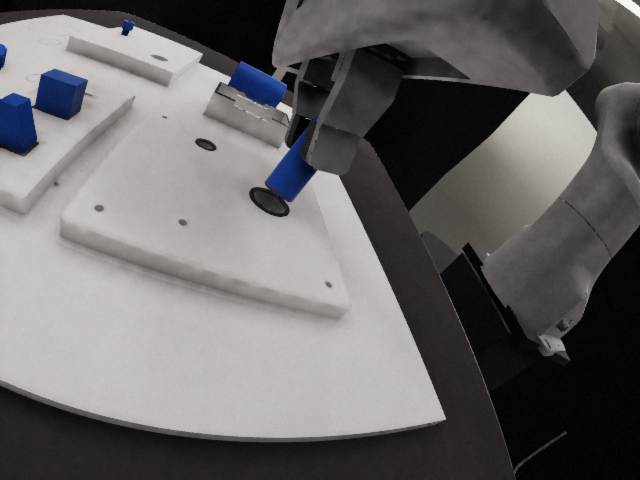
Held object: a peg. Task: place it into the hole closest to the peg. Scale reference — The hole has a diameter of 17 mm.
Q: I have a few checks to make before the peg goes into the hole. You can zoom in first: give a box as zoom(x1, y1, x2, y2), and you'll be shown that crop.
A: zoom(210, 130, 310, 230)
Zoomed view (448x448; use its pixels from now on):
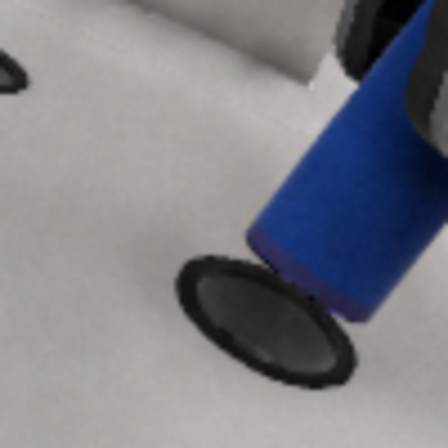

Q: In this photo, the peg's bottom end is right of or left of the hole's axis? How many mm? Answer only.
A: 1.0 mm right

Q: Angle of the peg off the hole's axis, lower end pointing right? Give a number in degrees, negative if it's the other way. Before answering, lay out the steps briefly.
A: Lower end at (303, 281)
10 mm back along its center line: (361, 204)
If it were straight, that would be at (352, 205)
The difference has a component of 7.9 px right
At about 9.76 px/mm, that's 7.9 / 9.76 = 0.8 mm
Its back end leans asin(0.8 / 10) = 5° that way, so its lower end points left
=> -5

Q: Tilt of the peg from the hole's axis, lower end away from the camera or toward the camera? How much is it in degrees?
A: 17 degrees toward
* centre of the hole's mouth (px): (268, 319)
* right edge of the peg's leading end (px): (365, 327)
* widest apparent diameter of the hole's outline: 159 px
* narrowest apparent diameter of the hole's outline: 74 px
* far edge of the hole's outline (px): (287, 289)
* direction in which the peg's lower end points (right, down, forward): [-0.62, 0.76, 0.19]

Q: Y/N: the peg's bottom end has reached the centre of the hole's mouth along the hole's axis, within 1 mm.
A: no
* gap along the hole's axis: 7.0 mm
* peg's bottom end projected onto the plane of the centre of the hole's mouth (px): (272, 331)
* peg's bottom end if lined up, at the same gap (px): (299, 270)
